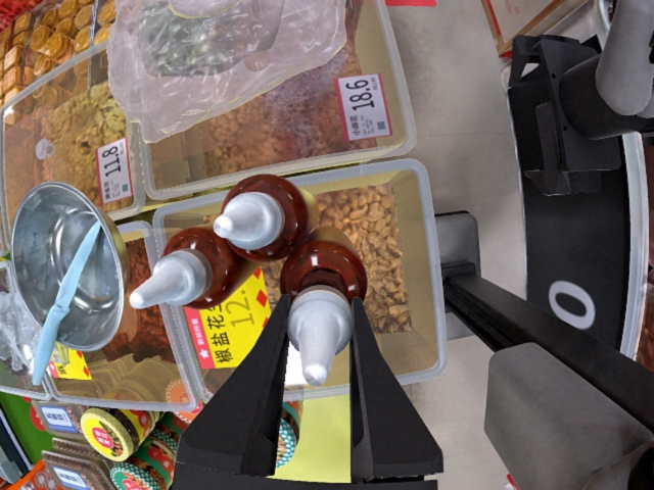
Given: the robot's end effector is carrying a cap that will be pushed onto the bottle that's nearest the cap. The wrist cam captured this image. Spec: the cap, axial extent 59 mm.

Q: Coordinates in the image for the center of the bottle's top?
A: [321, 300]

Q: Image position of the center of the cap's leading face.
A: [320, 313]

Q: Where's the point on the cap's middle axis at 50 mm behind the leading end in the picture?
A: [317, 365]

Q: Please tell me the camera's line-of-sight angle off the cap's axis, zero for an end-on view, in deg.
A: 20°

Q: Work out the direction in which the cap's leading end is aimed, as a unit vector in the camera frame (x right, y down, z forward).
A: [0.01, -0.13, 0.99]

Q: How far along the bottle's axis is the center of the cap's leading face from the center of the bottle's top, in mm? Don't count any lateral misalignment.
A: 3.1 mm

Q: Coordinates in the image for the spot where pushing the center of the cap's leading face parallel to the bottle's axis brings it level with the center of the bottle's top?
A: [321, 311]

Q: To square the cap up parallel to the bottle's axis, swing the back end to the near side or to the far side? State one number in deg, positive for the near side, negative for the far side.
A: 1

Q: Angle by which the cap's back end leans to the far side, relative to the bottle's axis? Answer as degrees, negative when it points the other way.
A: 1

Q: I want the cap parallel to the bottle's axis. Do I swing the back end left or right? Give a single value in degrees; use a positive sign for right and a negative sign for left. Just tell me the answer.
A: -1

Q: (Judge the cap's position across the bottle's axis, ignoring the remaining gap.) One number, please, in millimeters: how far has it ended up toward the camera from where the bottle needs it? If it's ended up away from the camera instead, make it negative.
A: -5.3 mm

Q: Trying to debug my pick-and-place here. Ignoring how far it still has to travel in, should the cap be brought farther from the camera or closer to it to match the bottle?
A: Closer
